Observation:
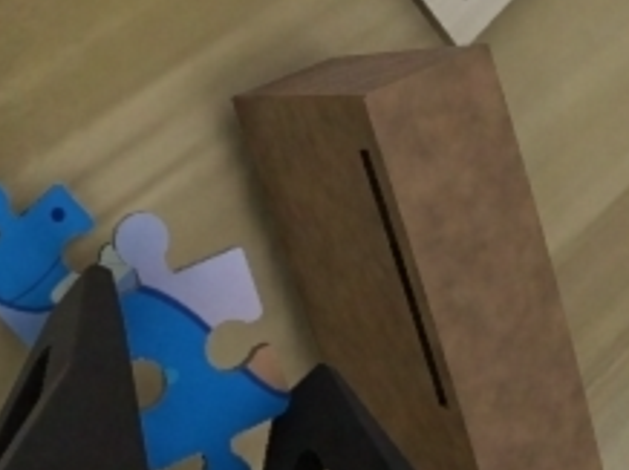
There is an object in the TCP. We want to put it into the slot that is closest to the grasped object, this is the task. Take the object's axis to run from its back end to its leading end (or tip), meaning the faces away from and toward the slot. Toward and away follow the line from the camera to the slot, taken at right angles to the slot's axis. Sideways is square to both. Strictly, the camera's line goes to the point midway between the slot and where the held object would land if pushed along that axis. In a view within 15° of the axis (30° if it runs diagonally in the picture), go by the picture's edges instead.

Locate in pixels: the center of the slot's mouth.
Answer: (406, 284)
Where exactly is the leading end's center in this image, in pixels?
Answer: (266, 327)
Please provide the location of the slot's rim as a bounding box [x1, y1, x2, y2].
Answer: [358, 148, 450, 410]
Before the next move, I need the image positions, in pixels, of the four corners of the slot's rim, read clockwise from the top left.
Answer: (358, 148), (368, 149), (450, 410), (439, 405)
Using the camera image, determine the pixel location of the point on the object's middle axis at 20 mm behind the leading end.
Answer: (157, 375)
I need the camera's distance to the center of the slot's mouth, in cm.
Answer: 19.3 cm
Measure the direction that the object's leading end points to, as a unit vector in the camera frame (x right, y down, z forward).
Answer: [0.88, -0.32, 0.35]
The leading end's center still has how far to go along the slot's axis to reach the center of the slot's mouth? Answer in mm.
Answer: 30.9 mm
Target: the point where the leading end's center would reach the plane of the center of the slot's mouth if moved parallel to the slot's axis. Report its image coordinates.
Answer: (417, 253)
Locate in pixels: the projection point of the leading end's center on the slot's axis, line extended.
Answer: (261, 356)
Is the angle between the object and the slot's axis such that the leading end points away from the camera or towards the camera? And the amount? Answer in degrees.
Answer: Away, 1°
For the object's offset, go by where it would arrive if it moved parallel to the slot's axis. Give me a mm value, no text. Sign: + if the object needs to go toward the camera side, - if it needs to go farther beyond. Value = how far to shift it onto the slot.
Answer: -10.2
